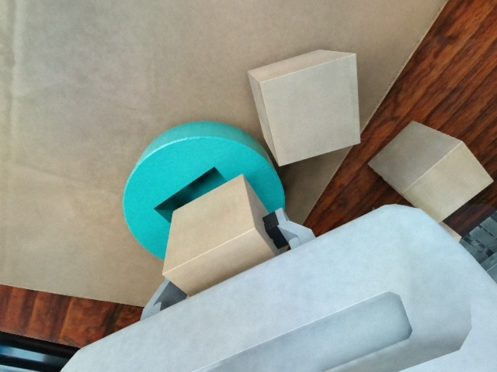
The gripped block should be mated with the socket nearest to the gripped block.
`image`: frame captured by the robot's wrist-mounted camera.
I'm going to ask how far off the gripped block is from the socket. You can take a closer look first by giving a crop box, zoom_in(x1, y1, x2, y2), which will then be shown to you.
zoom_in(90, 100, 330, 340)
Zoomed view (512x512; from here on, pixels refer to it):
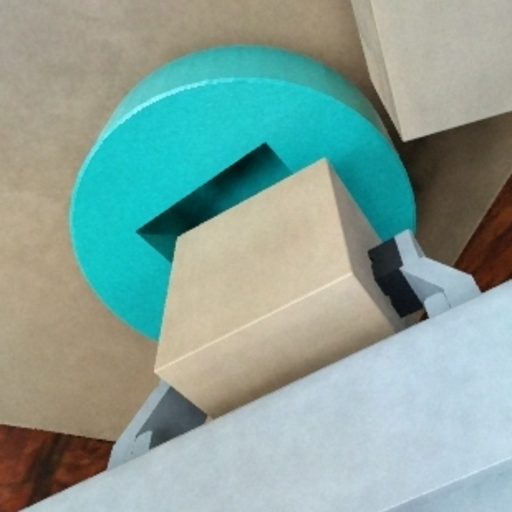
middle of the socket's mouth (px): (250, 240)
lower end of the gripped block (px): (292, 251)
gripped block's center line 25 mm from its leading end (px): (298, 299)
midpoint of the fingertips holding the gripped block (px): (296, 300)
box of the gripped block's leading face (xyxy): [176, 155, 397, 329]
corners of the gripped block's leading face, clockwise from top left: (176, 236), (325, 155), (397, 264), (266, 329)
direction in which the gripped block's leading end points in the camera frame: [-0.14, -0.54, 0.83]
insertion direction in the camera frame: [-0.12, -0.49, 0.86]
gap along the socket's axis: 15 mm
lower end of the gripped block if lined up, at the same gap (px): (249, 263)
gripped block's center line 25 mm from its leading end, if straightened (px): (296, 296)
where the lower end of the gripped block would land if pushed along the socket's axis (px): (291, 228)

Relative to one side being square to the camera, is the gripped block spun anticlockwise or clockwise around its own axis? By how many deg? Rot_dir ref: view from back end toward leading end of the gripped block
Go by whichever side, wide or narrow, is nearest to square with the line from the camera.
26° anticlockwise

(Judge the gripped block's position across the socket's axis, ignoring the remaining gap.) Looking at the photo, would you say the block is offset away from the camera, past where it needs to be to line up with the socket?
No

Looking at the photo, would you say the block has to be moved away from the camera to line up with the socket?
Yes

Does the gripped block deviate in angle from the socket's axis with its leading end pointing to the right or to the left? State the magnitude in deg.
1° left

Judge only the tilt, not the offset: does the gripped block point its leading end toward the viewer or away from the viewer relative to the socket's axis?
toward
